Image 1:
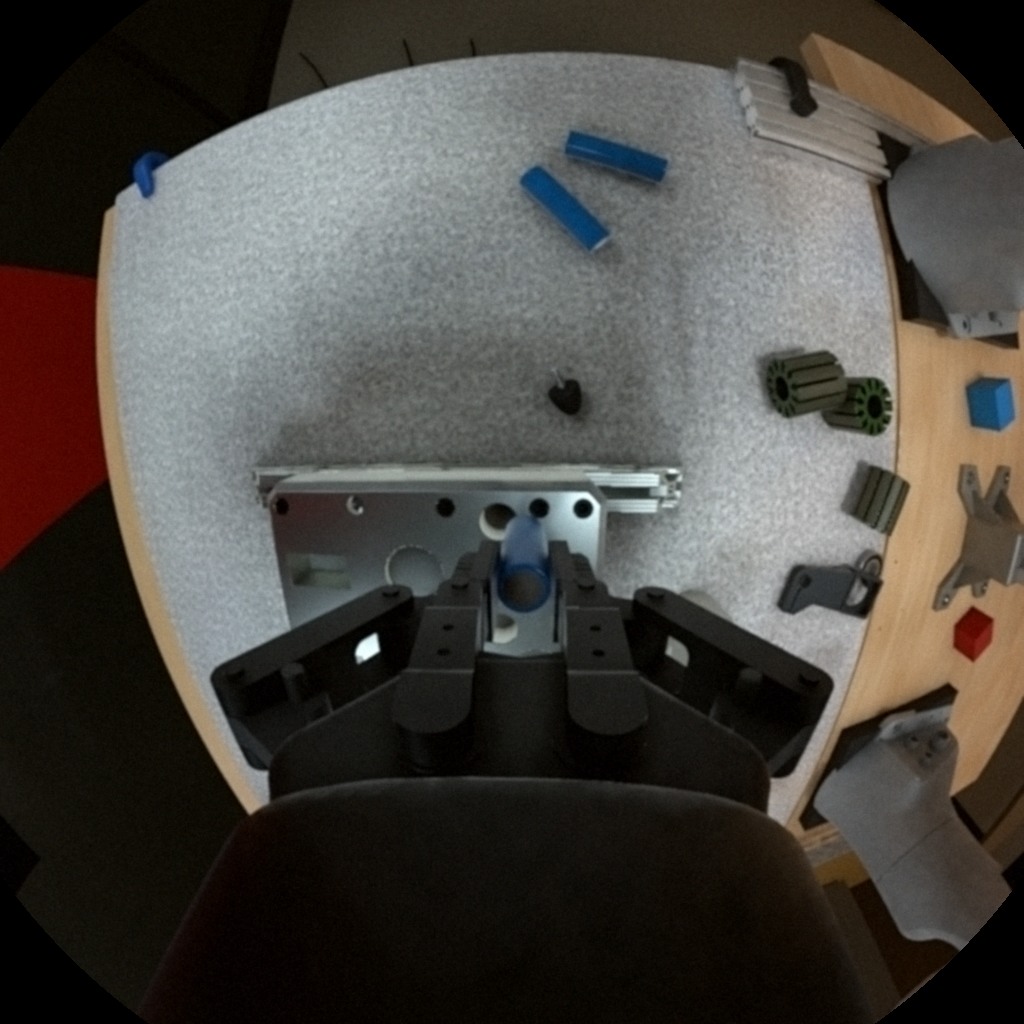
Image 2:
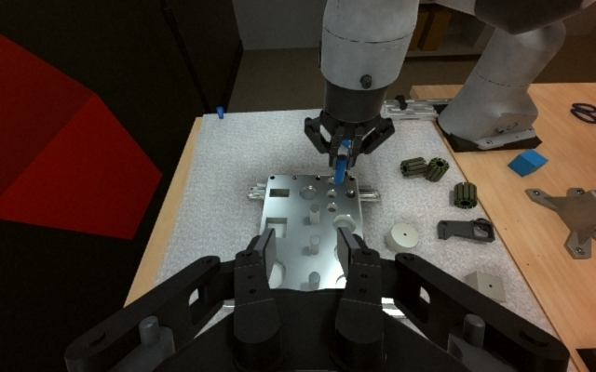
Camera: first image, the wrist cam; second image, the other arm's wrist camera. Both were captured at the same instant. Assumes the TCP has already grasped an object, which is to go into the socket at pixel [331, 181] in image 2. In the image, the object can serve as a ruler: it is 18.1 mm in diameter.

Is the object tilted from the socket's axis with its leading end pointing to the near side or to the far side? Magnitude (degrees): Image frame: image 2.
Near side, 1 deg
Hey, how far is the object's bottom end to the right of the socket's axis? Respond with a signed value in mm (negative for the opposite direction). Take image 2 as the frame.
13
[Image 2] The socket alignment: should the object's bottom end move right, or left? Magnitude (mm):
Left, 13 mm
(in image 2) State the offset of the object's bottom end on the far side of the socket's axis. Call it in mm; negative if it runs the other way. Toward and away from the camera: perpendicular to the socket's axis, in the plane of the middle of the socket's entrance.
-1
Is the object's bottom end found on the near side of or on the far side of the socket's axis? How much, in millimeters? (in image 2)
Near side, 1 mm
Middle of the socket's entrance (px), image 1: (498, 522)
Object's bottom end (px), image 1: (525, 533)
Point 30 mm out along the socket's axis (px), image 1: (493, 542)
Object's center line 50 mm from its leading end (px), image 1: (523, 573)
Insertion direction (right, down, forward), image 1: [0.03, -0.26, 0.97]
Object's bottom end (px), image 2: (338, 180)
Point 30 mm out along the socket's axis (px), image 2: (332, 171)
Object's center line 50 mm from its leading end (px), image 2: (341, 162)
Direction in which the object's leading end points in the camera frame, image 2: [0.04, 0.60, 0.80]
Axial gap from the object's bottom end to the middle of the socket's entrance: 8 mm
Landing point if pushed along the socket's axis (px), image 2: (337, 182)
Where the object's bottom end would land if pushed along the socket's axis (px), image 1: (525, 528)
